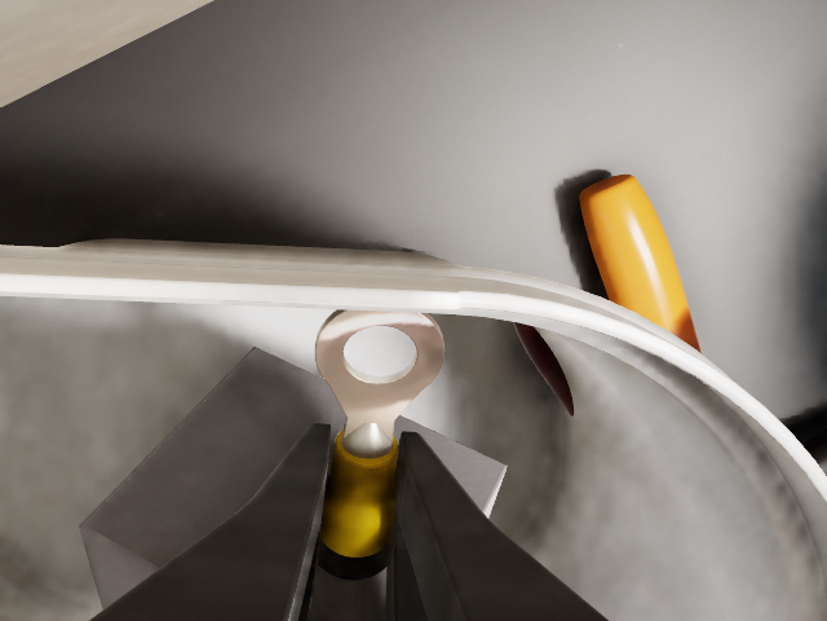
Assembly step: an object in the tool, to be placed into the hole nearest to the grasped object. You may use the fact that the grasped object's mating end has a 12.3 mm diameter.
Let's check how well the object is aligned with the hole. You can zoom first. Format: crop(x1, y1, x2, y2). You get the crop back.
crop(80, 211, 490, 621)
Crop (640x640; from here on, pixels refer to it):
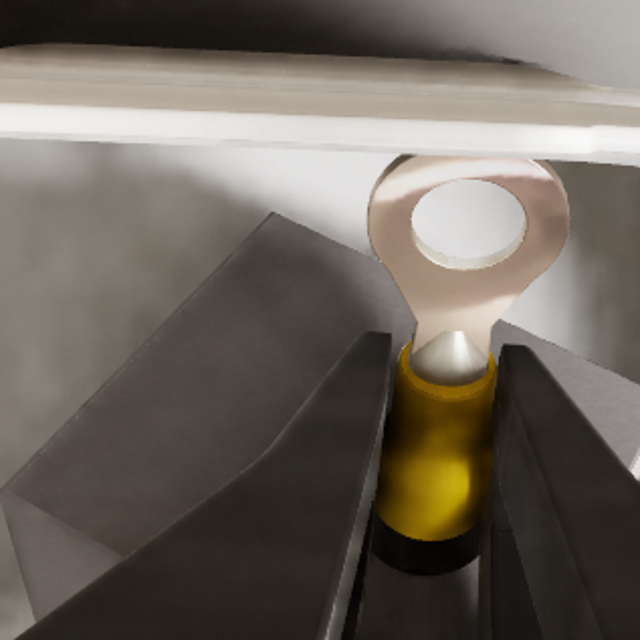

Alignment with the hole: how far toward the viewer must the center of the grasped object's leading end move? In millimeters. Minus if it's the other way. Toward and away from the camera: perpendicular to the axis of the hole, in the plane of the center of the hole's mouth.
-2.6

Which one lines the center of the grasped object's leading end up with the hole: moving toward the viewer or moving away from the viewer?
Away

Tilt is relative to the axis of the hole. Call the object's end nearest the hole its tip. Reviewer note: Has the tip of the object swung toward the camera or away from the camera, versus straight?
The tip has swung 6° toward the camera.
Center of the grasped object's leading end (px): x=429, y=492
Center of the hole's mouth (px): x=426, y=510
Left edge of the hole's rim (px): x=356, y=500
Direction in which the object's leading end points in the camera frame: [-0.14, 0.80, 0.58]
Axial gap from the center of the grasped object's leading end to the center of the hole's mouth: 7.8 mm
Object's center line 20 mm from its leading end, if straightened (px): x=447, y=373
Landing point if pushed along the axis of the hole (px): x=423, y=531
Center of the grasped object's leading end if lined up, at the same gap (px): x=432, y=470
